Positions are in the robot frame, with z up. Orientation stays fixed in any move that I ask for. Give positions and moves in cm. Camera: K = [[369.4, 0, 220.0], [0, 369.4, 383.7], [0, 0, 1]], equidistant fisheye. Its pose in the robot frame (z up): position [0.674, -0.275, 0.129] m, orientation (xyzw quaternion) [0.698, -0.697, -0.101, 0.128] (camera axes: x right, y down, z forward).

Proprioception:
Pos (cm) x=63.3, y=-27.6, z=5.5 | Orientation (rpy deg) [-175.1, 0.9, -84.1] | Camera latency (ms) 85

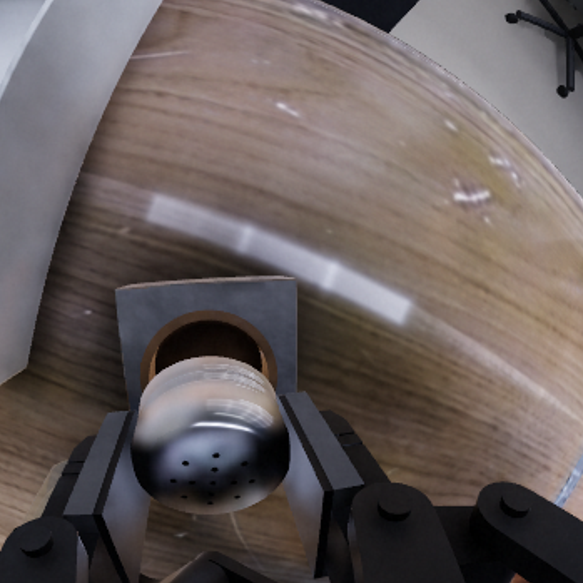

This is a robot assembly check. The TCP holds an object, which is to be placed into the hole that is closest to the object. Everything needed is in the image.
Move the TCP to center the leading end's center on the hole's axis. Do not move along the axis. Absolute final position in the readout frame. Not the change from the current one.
x=63.5, y=-27.6, z=5.5
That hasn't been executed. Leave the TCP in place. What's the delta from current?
x=0.0, y=0.0, z=0.0
